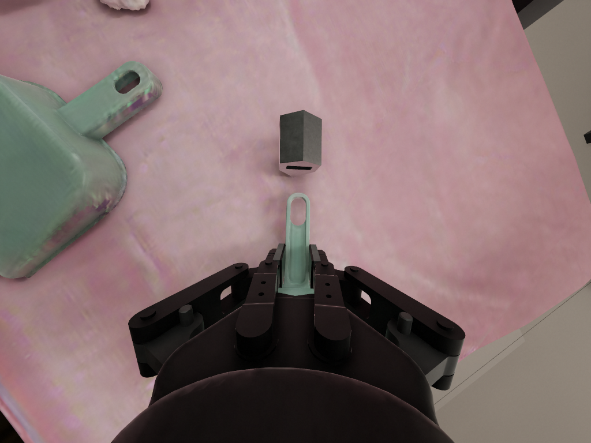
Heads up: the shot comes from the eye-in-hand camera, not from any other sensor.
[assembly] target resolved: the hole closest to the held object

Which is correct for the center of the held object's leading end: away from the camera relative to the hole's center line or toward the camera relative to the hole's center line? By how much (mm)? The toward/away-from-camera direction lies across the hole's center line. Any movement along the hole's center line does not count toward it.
Unclear from this view: probably between 7.0 mm toward and 7.0 mm away. I'd look again from closer, or from another side.

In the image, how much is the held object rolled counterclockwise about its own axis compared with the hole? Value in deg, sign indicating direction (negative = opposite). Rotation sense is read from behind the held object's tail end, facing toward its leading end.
9

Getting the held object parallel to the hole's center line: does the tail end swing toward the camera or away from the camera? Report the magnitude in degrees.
2° away

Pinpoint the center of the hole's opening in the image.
x=299, y=167

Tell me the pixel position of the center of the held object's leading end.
x=298, y=193

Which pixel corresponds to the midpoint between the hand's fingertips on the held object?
x=297, y=256

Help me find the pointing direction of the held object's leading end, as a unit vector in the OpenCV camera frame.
[0.02, -1.00, 0.02]

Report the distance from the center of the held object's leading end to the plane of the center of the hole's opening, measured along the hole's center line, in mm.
21.8

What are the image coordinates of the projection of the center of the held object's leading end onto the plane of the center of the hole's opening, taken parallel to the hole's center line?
x=298, y=169

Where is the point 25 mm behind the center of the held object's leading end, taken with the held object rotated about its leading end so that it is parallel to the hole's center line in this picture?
x=298, y=220

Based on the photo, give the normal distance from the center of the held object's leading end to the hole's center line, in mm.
3.4
